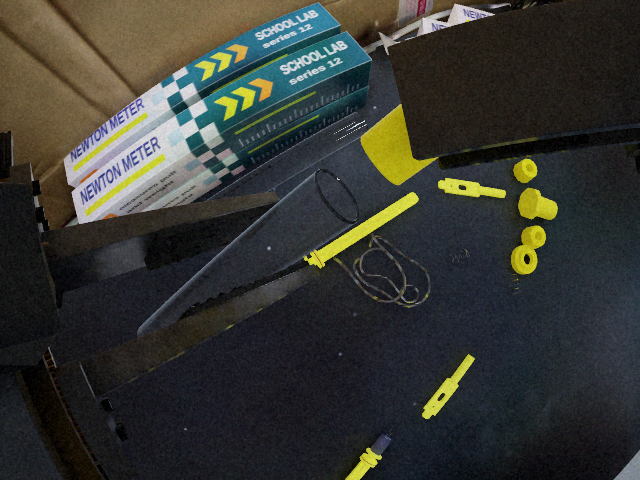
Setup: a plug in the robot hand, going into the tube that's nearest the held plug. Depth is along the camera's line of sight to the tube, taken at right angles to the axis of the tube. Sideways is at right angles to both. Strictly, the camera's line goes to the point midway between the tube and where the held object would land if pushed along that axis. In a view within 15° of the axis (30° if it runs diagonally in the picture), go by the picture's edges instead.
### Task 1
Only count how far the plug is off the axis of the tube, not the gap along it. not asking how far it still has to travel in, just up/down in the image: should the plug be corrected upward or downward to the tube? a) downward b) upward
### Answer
a
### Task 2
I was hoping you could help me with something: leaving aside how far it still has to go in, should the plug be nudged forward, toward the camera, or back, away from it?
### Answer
back
